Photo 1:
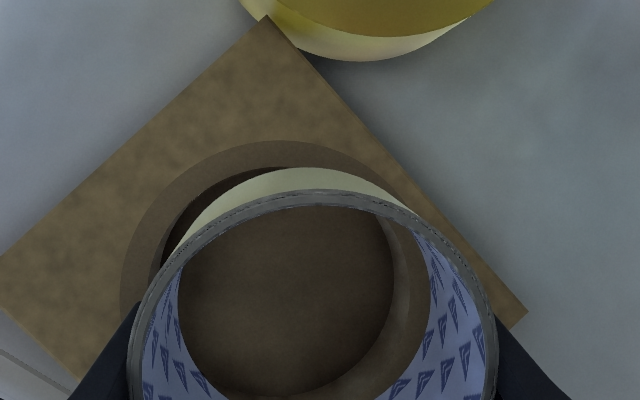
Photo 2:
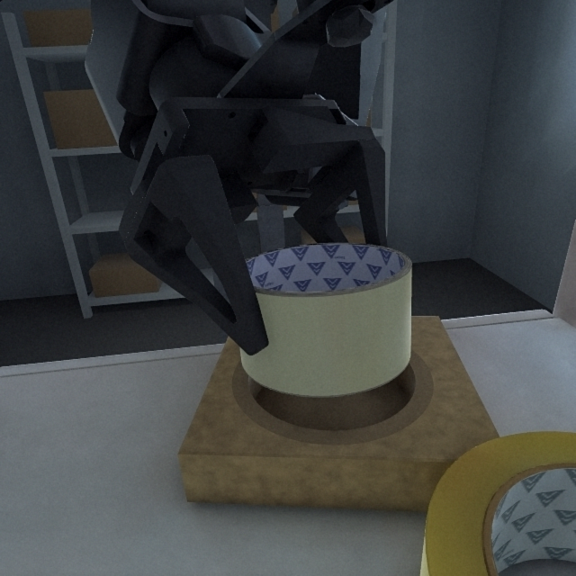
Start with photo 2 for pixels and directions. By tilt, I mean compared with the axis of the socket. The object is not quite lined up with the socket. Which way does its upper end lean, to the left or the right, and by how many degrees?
To the left, 2.2°
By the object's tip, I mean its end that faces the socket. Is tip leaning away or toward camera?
toward
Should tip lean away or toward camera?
away
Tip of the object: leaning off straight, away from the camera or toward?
Toward
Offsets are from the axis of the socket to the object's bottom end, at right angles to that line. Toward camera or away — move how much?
6.5 mm away from the camera.
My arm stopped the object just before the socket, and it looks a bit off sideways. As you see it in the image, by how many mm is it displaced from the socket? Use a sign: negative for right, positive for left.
+2.8 mm
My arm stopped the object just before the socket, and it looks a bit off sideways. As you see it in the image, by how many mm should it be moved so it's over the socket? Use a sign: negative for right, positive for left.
-2.8 mm
